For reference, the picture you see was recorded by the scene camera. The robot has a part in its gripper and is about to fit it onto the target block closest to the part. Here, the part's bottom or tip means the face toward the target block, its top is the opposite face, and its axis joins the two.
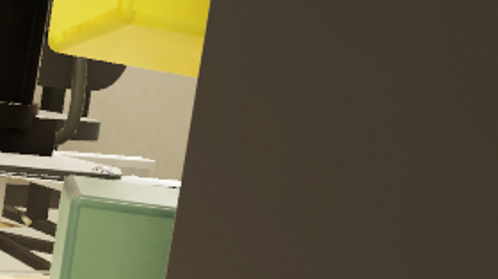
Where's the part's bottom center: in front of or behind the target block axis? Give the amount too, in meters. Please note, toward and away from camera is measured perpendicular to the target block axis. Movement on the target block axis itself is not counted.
Hard to tell from this view: probably between 0.0020 m in front and 0.0090 m behind. I'd look again from closer, or from another side.
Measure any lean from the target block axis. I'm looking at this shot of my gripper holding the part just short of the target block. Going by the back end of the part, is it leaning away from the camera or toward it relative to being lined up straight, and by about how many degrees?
Away from the camera, 10°
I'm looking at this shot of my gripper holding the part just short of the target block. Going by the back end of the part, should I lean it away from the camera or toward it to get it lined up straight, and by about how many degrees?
Toward the camera, 10°
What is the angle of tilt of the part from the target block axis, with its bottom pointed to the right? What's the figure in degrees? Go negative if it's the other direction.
2
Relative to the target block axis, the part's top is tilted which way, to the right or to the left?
Left
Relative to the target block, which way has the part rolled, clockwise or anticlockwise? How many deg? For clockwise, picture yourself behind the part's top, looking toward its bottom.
Anticlockwise, 19 deg
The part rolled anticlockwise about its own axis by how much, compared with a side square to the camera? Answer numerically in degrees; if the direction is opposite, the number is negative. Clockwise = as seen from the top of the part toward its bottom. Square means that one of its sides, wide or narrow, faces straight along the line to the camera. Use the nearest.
32
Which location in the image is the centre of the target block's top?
[162, 194]
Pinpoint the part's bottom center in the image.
[268, 73]
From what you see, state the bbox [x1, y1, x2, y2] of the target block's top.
[64, 172, 283, 222]
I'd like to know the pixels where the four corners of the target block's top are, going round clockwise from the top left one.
[64, 172], [241, 195], [283, 222], [69, 194]
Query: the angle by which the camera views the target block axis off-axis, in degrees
84 deg
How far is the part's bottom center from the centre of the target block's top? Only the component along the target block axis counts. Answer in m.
0.0202 m
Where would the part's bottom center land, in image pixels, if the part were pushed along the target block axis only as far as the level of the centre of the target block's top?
[244, 207]
